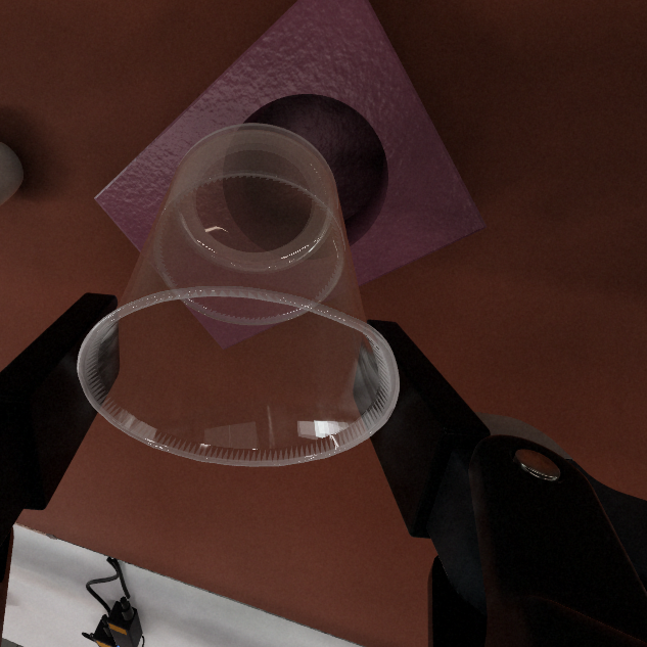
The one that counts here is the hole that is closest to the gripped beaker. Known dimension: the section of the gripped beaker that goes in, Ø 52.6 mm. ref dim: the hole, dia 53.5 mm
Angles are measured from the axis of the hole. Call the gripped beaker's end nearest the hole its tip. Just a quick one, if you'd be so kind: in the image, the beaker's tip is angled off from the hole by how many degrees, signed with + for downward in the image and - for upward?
-12°

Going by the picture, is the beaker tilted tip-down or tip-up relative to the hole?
tip-up

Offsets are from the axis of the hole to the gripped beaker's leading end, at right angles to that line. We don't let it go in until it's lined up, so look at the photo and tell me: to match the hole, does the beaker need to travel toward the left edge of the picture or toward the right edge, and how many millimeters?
Toward the right edge, 13.8 mm

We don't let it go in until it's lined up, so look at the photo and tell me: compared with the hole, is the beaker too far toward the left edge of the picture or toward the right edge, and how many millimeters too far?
Toward the left edge, 13.8 mm

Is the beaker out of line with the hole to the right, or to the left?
left

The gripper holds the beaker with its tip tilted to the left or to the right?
The tip is tilted to the left.

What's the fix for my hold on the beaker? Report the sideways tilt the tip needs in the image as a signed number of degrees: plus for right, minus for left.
11°

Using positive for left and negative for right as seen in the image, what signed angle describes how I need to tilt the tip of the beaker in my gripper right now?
-11°

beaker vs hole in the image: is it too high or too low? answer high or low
low
